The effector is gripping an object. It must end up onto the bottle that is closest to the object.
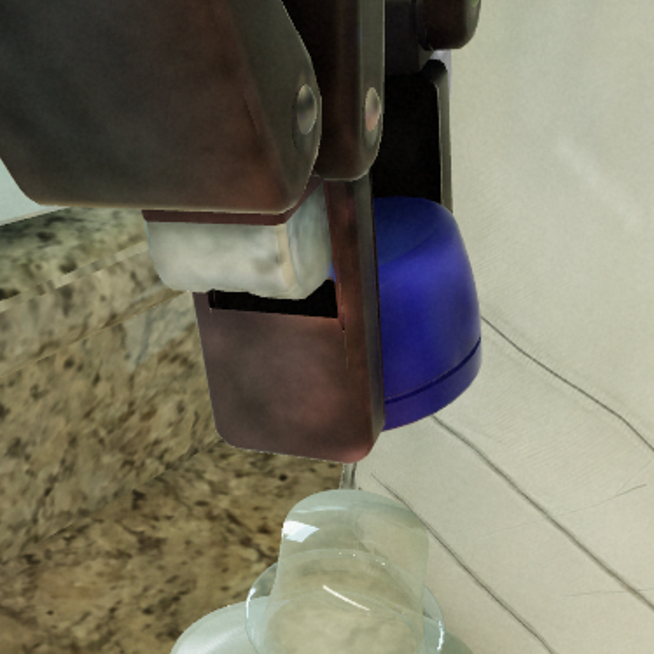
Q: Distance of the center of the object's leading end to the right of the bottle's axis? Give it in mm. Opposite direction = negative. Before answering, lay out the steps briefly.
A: Lower end at (379, 382), bottle at (354, 536)
Gap along the axis ≈ 29.7 mm
Pushed straight on, it lands at (357, 538)
Its miss has a component of 2.4 px to the right
Scale that way ≈ 6.48 px/mm
Offset = 2.4 / 6.48 = 0.4 mm
So: +0.4
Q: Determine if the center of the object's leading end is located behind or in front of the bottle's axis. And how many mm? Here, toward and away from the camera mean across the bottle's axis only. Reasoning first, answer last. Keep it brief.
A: Lower end at (379, 382), bottle at (354, 536)
Gap along the axis ≈ 29.7 mm
Pushed straight on, it lands at (357, 538)
Its miss has a component of 2.1 px toward the viewer
Scale that way ≈ 4.29 px/mm
Offset = 2.1 / 4.29 = 0.5 mm
So: 0.5 mm in front
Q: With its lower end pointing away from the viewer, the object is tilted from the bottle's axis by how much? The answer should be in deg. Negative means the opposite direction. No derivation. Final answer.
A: -4
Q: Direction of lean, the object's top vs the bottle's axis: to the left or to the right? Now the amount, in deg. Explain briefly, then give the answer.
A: Lower end at (379, 382)
10 mm back along its center line: (362, 319)
If it were straight, that would be at (388, 320)
The difference has a component of 25.7 px to the left
At about 7.55 px/mm, that's 25.7 / 7.55 = 3.4 mm
Its top leans asin(3.4 / 10) = 20° that way, so its lower end points to the right
So: 20° left
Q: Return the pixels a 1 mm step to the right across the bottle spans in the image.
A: 6.5
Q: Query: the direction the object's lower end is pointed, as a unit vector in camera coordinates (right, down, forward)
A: [0.32, 0.81, 0.49]
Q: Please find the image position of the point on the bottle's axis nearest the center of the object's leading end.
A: (376, 380)
